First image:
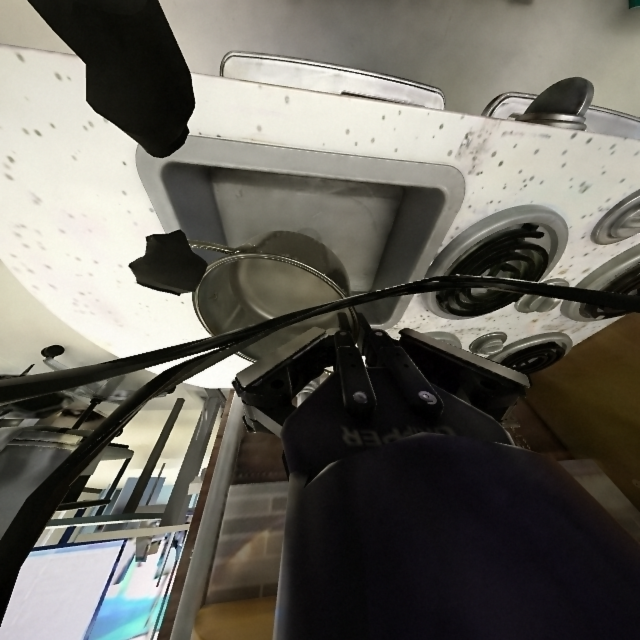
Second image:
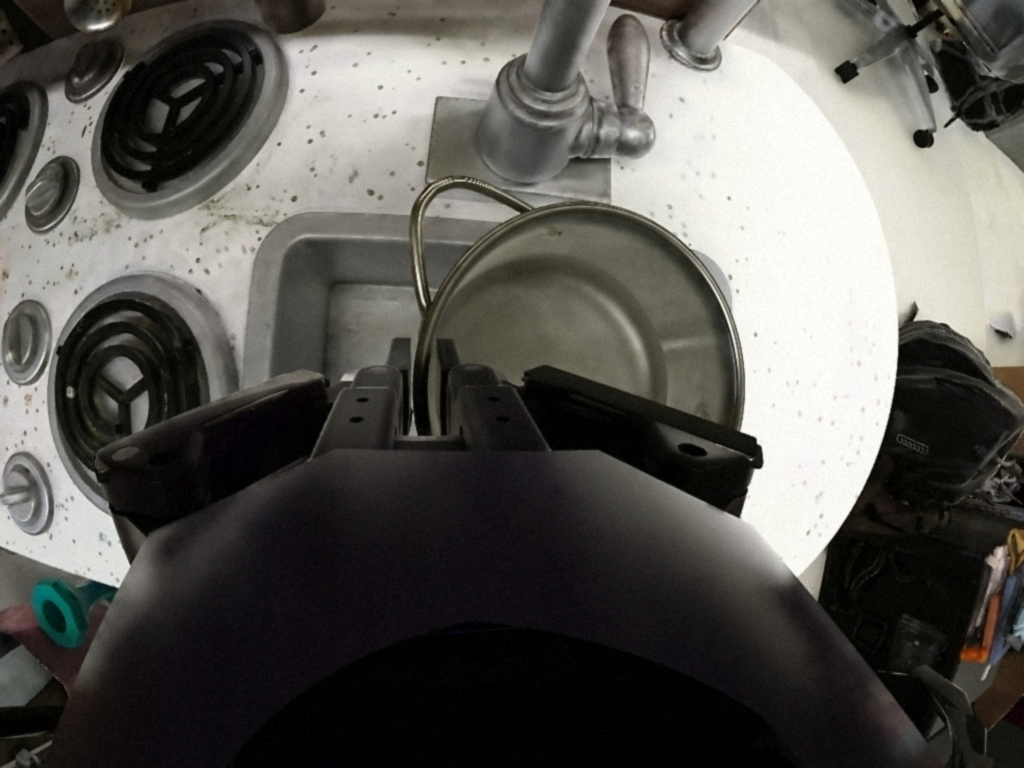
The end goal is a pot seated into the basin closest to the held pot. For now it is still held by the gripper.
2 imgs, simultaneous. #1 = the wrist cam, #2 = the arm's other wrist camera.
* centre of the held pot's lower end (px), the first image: (292, 286)
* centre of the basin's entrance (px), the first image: (309, 270)
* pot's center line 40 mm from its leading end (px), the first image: (283, 312)
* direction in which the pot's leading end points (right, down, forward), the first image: [0.12, -0.70, 0.70]
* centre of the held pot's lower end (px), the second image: (542, 388)
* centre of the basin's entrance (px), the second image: (500, 412)
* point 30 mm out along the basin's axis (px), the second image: (509, 417)
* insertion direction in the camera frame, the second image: [-0.15, 0.00, 0.99]
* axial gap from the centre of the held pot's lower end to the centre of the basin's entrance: 10.8 mm
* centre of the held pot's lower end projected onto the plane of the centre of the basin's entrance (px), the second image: (537, 388)
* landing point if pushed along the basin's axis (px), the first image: (293, 280)

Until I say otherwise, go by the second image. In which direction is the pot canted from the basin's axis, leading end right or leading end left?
left

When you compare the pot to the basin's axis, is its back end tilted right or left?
right

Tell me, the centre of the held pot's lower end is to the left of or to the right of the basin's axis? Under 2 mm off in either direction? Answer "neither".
right

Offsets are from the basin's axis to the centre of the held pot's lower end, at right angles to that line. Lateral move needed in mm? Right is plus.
-18.0 mm

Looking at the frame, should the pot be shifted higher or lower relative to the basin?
Lower
